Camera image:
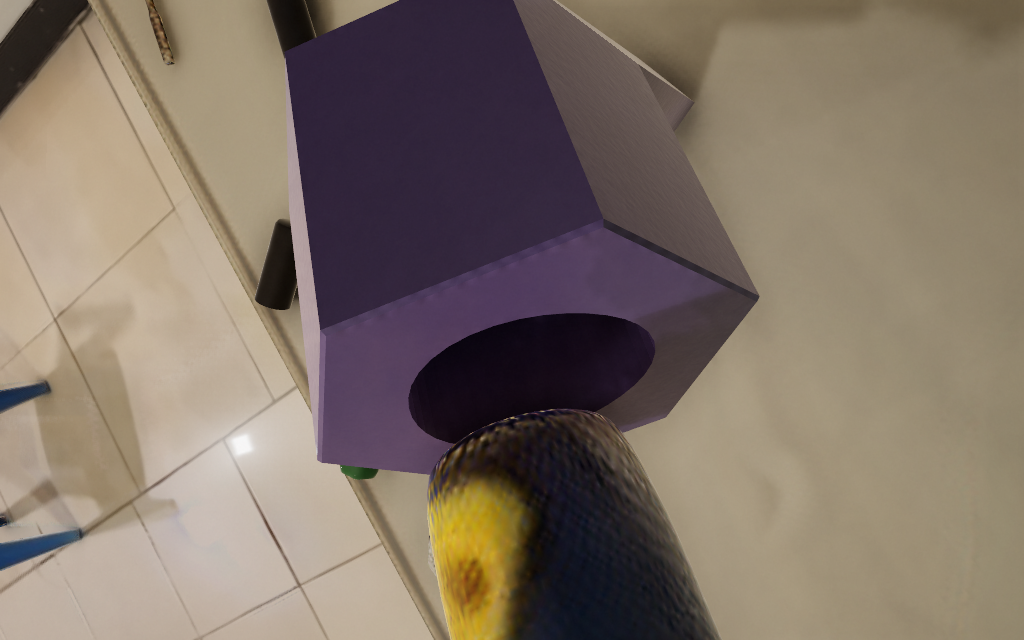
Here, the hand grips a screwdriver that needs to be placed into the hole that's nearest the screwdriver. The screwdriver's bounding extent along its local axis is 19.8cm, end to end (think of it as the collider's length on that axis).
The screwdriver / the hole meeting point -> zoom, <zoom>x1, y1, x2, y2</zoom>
<zoom>360, 180, 820, 640</zoom>
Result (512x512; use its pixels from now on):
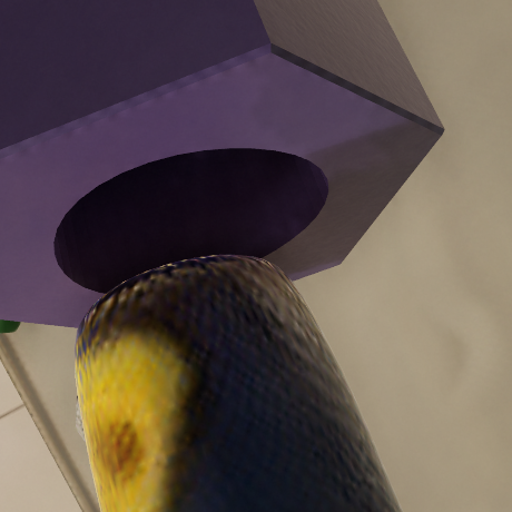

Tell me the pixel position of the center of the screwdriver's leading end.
[168, 283]

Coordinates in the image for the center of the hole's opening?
[190, 228]

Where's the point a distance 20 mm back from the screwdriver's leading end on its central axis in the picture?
[224, 446]

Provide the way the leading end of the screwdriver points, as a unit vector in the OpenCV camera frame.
[-0.31, -0.84, 0.44]

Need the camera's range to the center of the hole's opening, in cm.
9.8 cm

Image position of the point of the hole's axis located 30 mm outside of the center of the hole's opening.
[268, 492]

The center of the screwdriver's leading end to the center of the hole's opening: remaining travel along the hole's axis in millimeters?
3 mm

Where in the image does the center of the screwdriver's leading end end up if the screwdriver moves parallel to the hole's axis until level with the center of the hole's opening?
[163, 264]

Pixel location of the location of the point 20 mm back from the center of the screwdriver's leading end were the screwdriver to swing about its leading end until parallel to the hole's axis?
[212, 447]

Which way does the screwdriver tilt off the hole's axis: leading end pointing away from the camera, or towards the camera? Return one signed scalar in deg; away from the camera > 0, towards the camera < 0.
-6

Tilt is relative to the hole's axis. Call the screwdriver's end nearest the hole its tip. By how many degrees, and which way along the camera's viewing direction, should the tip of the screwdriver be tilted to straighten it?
6° away from the camera

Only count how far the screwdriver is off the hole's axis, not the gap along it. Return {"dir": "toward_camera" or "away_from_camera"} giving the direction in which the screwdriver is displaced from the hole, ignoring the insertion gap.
{"dir": "away_from_camera"}

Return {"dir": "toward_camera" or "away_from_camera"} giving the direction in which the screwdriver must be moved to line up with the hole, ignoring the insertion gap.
{"dir": "toward_camera"}

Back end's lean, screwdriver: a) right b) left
a

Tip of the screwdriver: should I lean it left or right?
Right.
